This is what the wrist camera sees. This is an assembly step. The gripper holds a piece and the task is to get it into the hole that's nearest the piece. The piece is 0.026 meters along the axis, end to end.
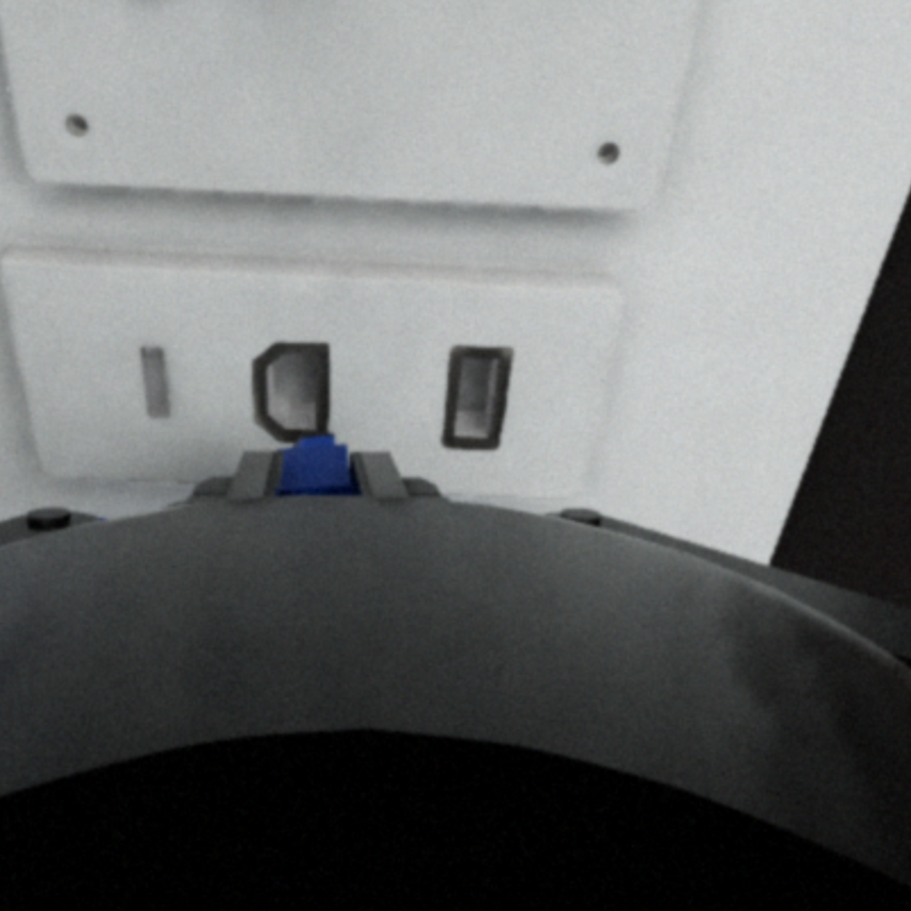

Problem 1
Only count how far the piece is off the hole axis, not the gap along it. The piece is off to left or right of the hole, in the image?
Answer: Right
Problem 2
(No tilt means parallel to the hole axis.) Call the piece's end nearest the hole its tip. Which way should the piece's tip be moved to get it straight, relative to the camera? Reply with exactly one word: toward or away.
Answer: toward
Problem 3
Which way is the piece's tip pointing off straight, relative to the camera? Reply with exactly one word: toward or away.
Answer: away
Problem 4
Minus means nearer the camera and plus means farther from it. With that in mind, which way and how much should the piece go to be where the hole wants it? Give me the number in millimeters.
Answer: -4 mm
